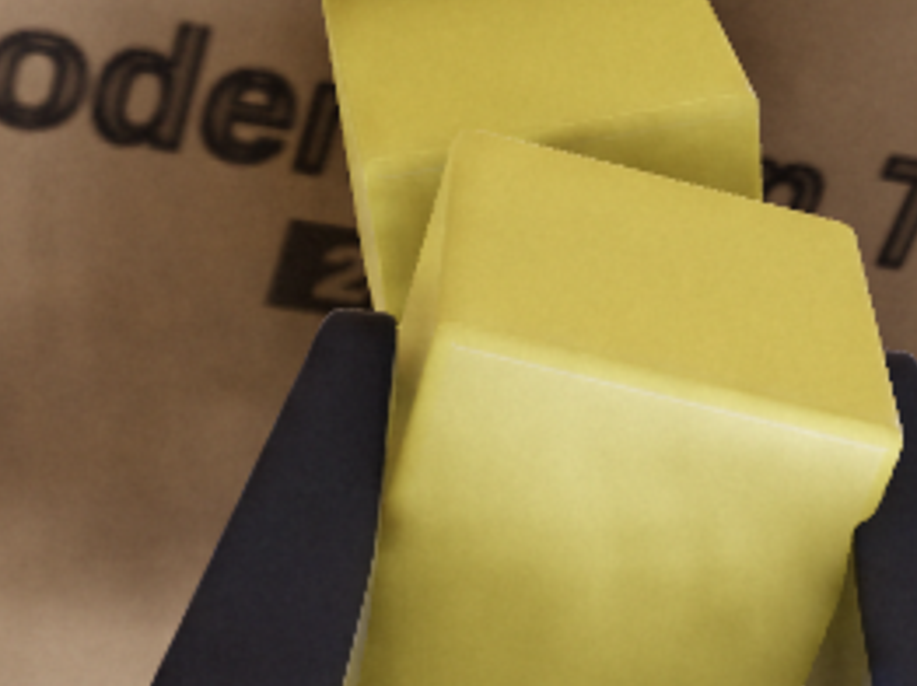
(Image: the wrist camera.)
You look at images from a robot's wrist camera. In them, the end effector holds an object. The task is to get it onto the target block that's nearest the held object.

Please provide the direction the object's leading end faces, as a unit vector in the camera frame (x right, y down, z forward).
[0.02, -0.46, 0.89]
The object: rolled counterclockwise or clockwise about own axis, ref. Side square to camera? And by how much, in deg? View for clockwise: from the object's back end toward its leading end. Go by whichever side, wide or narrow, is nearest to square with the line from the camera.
clockwise, 18 degrees
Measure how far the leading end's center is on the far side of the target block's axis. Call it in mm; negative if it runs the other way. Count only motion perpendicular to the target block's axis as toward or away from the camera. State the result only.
0
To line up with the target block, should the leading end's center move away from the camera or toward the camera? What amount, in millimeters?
0 mm
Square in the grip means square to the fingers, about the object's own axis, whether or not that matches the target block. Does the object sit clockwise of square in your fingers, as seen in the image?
Yes
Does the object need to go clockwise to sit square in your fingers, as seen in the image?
No
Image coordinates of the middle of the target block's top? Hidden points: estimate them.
(579, 294)
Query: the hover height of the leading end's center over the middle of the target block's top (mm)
6 mm
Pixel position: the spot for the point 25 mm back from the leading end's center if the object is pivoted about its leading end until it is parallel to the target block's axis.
(697, 617)
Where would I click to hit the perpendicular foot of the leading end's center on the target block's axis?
(599, 351)
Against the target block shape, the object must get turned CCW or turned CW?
CCW
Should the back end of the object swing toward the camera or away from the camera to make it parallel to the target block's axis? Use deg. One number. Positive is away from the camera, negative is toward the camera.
11
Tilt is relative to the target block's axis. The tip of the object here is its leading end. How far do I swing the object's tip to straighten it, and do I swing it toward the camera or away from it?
11°, toward the camera
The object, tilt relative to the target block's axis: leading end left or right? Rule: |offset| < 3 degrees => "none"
right
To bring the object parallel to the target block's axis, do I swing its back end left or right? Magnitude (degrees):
right, 9 degrees
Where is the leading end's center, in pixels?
(601, 345)
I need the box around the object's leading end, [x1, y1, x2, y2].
[359, 118, 858, 551]
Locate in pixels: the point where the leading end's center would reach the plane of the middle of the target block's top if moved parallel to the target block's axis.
(581, 287)
